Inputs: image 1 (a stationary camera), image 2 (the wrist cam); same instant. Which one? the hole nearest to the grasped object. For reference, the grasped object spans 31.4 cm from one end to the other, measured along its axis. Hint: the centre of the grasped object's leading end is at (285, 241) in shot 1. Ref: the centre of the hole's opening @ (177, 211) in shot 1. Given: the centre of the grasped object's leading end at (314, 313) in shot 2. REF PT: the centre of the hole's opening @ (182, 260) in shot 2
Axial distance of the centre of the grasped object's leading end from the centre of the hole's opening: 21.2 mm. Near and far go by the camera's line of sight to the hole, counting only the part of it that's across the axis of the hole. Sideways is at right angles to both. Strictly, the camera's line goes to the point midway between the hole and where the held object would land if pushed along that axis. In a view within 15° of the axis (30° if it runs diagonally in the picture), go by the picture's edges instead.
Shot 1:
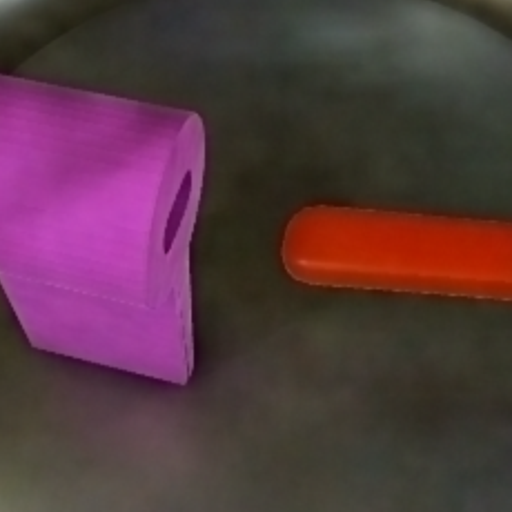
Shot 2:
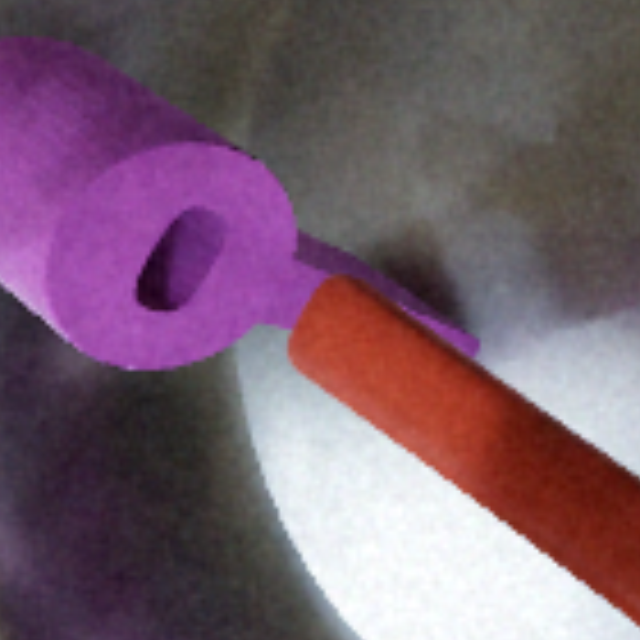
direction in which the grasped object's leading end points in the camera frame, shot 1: [-0.96, -0.07, 0.27]
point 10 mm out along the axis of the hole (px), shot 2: (219, 288)
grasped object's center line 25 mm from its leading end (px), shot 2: (401, 377)
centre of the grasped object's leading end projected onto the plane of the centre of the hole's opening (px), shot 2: (233, 255)
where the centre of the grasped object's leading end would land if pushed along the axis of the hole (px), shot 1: (184, 219)

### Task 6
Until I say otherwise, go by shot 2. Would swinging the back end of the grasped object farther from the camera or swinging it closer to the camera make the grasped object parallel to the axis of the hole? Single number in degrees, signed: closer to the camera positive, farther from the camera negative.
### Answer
-9.8

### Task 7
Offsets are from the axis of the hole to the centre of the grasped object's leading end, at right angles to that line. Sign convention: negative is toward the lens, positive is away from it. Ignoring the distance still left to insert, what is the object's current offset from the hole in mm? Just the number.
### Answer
6.2

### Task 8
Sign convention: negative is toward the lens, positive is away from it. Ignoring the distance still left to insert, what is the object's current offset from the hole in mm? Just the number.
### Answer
6.2
